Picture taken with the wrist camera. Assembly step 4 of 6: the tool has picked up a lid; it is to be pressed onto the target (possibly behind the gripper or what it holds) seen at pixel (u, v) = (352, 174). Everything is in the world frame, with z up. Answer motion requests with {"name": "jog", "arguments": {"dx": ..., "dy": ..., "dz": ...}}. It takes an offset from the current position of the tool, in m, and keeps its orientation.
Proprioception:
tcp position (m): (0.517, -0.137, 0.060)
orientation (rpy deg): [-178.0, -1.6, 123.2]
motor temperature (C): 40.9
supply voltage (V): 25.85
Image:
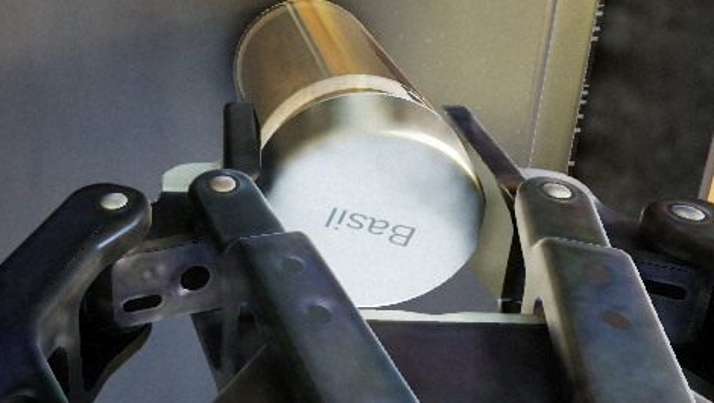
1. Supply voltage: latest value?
25.85 V

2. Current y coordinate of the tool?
-0.137 m
